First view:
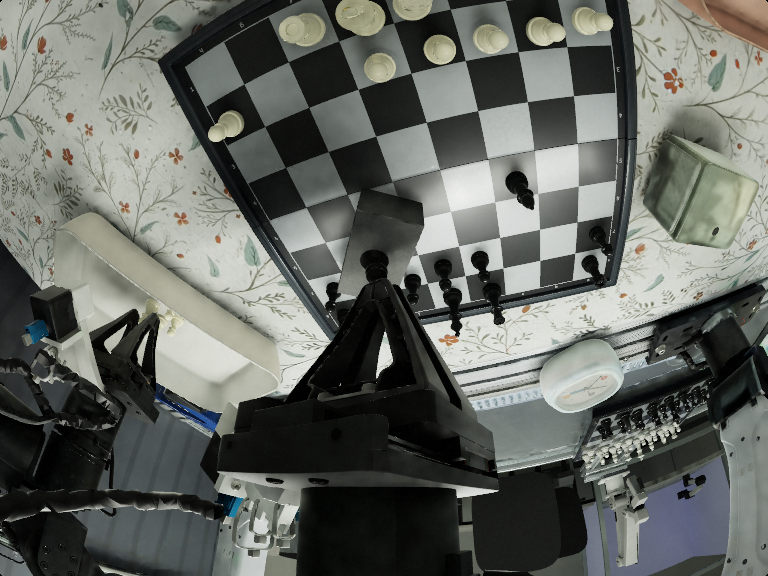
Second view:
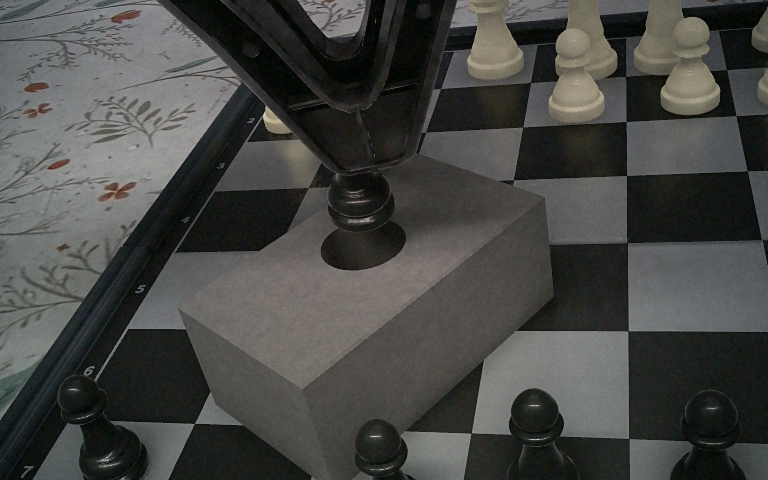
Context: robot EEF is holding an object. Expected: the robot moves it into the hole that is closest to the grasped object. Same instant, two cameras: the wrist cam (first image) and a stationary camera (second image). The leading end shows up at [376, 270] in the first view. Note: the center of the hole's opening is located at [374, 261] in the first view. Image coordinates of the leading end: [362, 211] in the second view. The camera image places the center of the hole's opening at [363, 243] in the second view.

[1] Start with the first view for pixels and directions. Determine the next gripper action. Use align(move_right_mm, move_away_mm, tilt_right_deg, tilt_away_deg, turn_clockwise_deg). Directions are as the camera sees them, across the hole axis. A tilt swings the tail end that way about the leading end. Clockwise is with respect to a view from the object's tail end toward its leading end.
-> align(-1.7, 0.0, -5, -3, 0)
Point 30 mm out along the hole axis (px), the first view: [370, 299]
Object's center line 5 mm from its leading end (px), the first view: [376, 276]
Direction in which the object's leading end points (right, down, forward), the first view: [-0.04, -0.74, 0.67]
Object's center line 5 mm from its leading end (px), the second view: [358, 190]
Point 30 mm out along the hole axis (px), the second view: [330, 102]
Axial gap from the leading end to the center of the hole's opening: 0.0077 m
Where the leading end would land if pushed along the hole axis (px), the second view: [370, 245]
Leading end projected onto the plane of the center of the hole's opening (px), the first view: [377, 261]
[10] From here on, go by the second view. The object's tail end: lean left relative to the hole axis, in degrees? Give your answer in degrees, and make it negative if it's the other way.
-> -2
